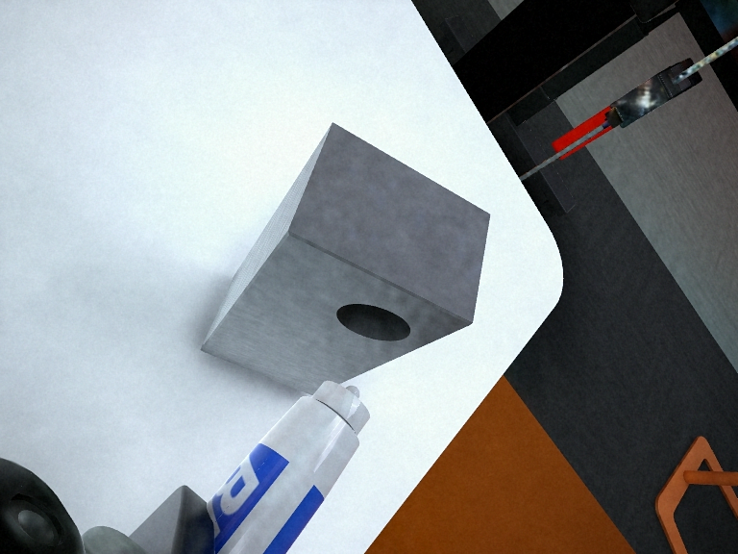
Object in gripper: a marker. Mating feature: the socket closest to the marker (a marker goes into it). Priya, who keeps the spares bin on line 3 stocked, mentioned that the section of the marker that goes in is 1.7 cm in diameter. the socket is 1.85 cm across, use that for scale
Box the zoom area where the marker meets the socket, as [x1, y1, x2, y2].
[140, 134, 560, 554]
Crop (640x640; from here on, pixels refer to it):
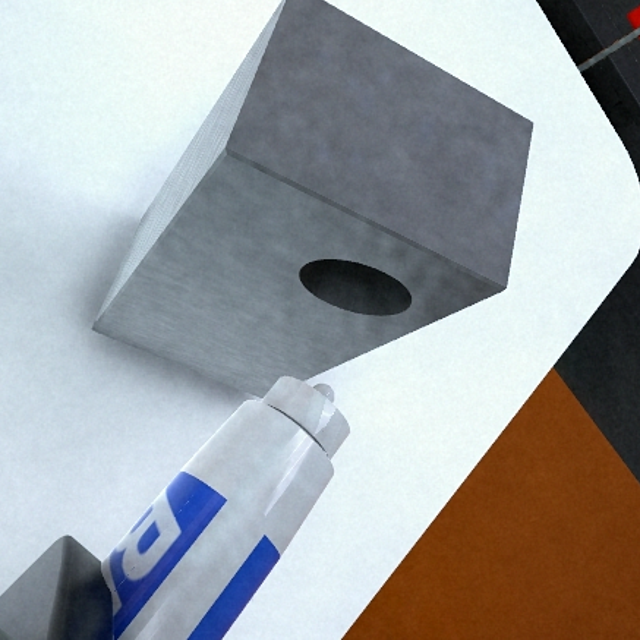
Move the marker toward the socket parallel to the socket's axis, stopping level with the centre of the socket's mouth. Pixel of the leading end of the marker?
(359, 278)
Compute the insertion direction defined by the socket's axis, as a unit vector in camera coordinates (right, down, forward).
[0.25, -0.83, 0.50]
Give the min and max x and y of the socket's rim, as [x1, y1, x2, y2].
[299, 259, 412, 315]
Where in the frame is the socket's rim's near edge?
(361, 263)
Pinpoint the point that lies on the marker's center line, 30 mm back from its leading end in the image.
(186, 569)
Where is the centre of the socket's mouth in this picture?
(354, 288)
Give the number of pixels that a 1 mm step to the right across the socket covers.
6.3
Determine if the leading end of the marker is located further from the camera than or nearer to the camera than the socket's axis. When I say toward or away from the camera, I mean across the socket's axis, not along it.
nearer
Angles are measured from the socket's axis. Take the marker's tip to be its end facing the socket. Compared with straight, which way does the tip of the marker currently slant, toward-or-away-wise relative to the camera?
Away from the camera
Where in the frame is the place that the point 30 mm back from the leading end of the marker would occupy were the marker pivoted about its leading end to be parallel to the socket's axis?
(267, 614)
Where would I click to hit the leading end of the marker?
(329, 386)
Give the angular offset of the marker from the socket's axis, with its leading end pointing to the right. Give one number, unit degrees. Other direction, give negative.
22
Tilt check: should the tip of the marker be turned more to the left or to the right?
left
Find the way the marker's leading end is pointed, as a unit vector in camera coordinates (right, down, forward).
[0.58, -0.64, 0.50]
